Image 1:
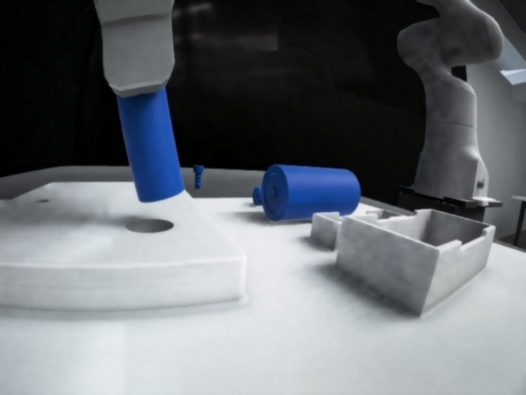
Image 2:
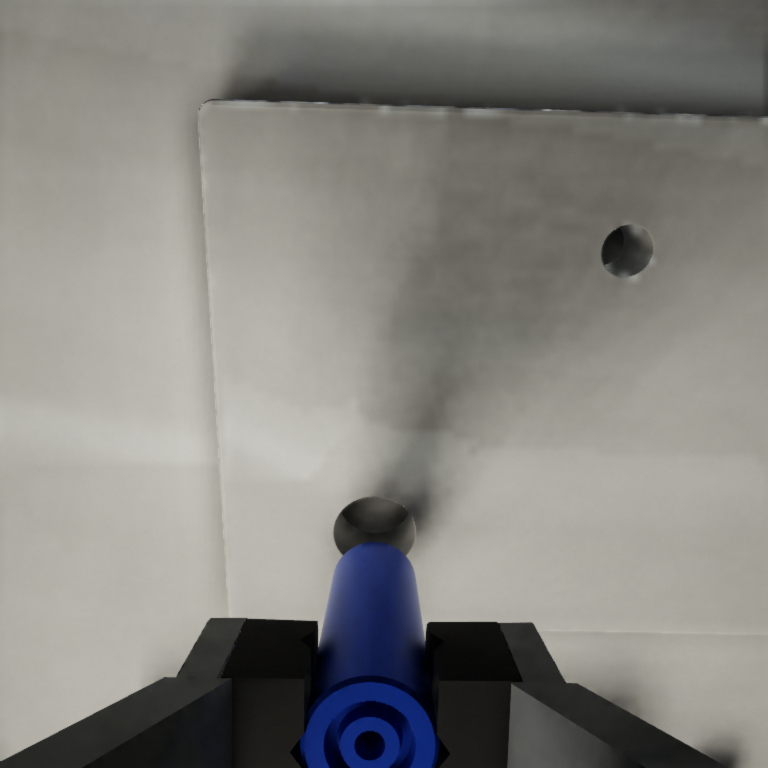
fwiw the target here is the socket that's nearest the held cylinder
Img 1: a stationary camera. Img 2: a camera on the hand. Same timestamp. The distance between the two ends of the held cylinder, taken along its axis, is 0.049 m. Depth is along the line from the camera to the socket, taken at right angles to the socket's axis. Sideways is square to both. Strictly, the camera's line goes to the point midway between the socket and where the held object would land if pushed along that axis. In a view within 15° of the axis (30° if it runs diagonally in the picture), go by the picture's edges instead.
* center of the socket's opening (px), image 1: (149, 224)
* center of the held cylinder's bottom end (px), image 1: (162, 195)
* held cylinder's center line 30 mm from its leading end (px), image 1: (143, 105)
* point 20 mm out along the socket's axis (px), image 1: (149, 164)
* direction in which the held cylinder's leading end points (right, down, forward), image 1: [0.16, 0.95, 0.28]
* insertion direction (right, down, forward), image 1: [-0.07, 0.98, 0.17]
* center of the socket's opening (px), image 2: (374, 533)
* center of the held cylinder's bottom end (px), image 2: (374, 581)
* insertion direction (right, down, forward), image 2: [-0.01, -0.32, 0.95]
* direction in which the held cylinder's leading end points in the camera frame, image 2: [-0.01, -0.07, 1.00]
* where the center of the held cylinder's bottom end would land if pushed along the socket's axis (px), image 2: (374, 552)
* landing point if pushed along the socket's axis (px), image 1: (162, 224)
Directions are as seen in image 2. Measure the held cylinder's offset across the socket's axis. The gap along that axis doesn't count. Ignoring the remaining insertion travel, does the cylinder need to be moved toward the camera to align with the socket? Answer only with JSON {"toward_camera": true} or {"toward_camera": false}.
{"toward_camera": true}
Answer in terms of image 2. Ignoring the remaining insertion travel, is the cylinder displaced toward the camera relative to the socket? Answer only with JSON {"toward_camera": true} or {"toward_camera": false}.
{"toward_camera": false}
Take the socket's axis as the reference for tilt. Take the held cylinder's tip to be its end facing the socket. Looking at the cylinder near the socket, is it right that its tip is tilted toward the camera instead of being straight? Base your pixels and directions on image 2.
No
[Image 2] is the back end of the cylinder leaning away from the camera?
no
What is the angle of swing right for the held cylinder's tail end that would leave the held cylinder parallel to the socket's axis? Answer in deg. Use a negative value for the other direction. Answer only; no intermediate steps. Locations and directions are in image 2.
0.3
